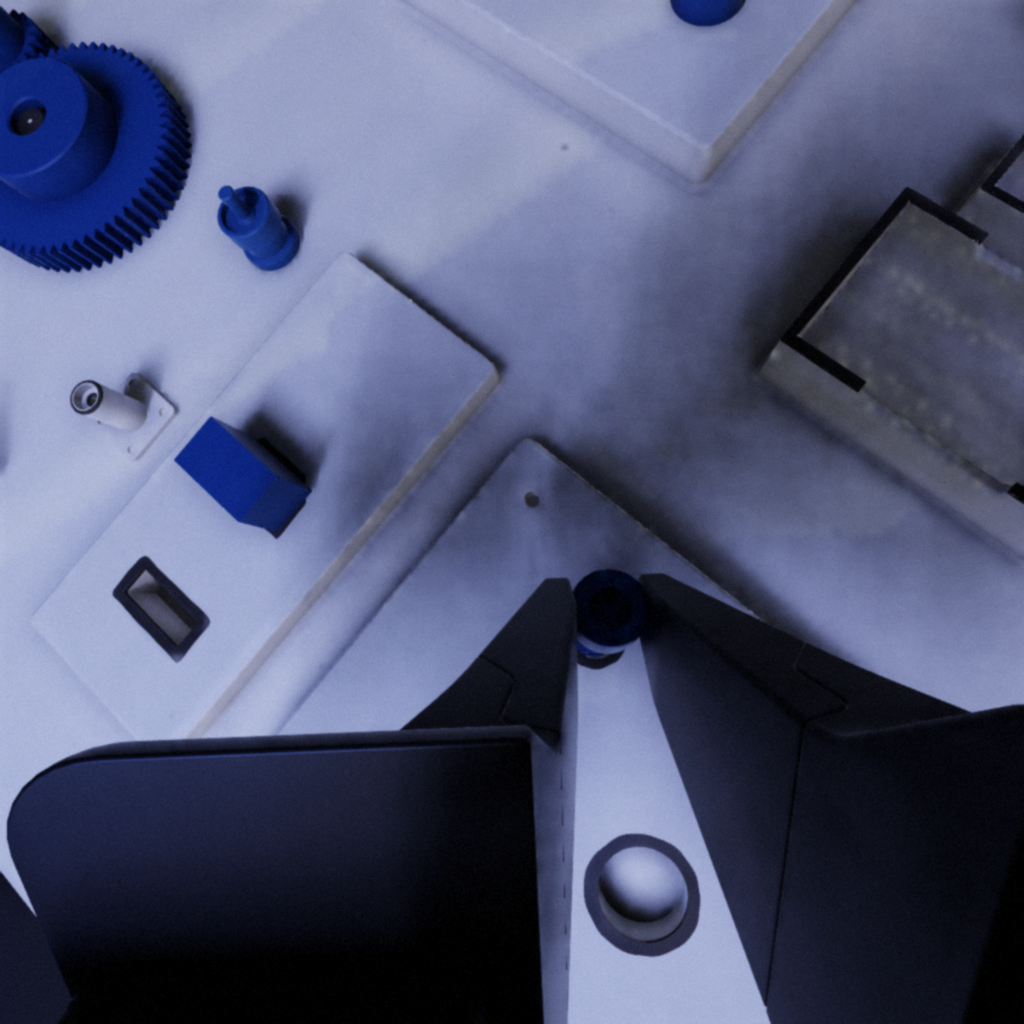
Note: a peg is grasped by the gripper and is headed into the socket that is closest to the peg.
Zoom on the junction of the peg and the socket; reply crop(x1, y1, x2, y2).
crop(550, 580, 660, 690)
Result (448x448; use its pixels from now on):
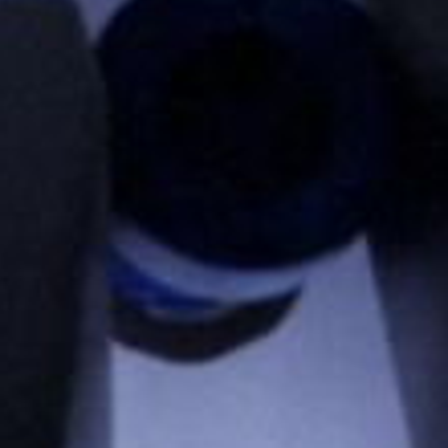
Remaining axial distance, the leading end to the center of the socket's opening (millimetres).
Can't tell exactly when looking along the axis: roughly 0 to 11 mm. A side view would settle it.
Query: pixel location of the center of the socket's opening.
[186, 233]
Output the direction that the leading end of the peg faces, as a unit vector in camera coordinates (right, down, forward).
[0.04, 0.34, 0.94]
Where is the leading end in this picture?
[177, 232]
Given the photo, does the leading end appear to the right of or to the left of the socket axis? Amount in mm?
0 mm
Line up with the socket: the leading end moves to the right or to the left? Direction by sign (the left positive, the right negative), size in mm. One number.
0
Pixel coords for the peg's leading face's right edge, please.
[261, 234]
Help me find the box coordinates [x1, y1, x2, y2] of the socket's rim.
[99, 145, 274, 322]
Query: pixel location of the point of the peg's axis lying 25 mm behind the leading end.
[228, 138]
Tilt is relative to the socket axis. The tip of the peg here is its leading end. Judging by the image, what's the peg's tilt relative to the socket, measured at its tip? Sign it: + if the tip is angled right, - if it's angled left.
-6°
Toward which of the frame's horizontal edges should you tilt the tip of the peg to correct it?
Toward the top edge
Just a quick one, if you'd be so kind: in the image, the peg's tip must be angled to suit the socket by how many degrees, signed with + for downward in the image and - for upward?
-11°
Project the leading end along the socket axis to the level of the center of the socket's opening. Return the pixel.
[178, 230]
